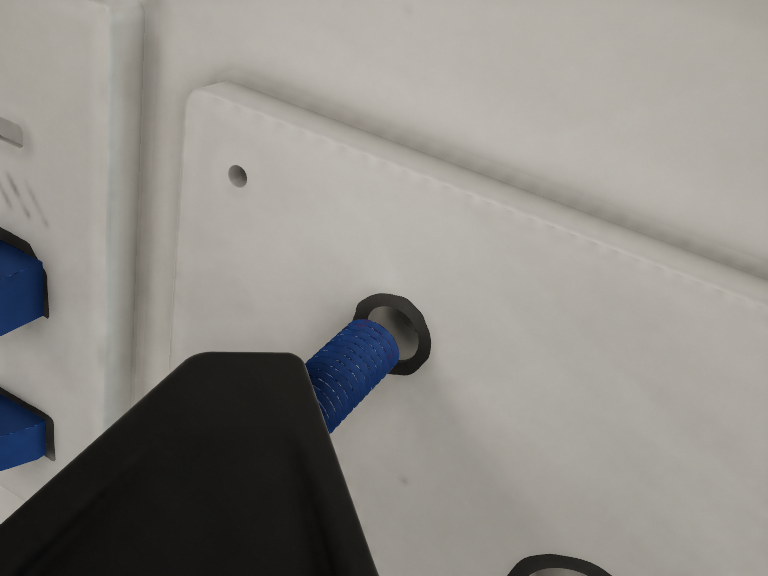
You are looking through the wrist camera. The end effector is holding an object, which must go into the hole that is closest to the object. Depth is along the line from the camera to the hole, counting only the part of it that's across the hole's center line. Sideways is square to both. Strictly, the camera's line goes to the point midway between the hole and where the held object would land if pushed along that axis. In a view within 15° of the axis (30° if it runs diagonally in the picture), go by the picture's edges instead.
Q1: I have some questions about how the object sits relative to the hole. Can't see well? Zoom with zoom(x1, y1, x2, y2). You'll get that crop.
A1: zoom(280, 220, 510, 450)
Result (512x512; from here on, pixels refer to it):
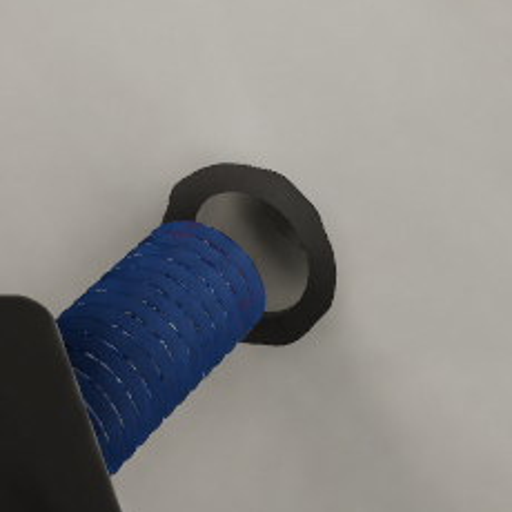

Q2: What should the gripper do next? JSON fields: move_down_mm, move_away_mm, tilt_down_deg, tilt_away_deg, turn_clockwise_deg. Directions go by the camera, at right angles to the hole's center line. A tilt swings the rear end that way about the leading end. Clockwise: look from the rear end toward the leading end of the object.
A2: {"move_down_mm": 0.6, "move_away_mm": 4.5, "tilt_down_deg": -2, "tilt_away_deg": -7, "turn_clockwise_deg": 0}
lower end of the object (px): [205, 278]
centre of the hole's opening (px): [246, 255]
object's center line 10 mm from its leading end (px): [105, 371]
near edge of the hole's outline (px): [288, 219]
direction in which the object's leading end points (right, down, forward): [0.52, -0.45, 0.72]

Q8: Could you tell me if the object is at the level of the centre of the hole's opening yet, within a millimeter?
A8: no
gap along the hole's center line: 10 mm
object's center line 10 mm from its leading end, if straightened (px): [114, 357]
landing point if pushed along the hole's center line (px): [282, 211]
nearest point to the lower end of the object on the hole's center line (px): [168, 324]
